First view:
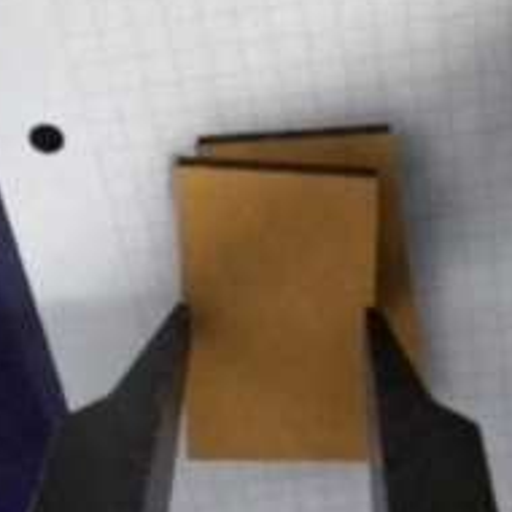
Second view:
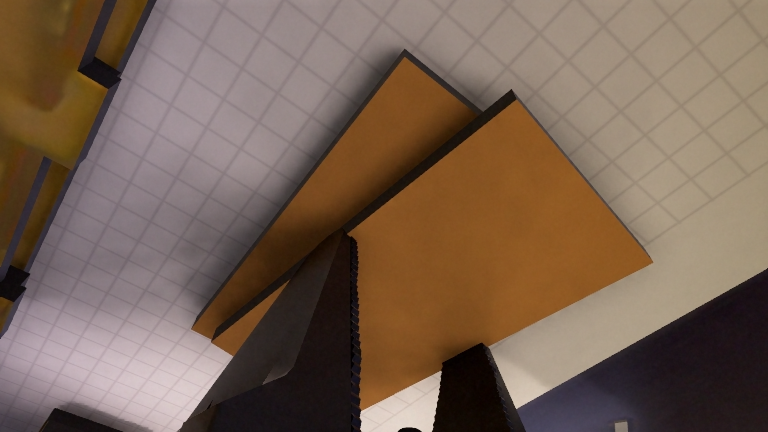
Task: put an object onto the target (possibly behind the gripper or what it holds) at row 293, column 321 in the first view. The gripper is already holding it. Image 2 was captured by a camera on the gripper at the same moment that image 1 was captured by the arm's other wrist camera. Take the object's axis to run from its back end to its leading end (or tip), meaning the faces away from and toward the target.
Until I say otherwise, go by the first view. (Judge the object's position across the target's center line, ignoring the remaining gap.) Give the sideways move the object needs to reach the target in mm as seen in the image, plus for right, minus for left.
+6.6 mm
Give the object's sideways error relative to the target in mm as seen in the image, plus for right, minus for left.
-6.6 mm
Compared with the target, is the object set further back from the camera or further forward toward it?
Further back
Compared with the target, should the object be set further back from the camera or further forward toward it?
Further forward
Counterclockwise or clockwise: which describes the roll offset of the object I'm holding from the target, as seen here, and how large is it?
Clockwise, 8.3°.
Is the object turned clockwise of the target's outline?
Yes.
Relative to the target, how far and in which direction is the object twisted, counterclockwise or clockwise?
It's twisted 8.3° clockwise.
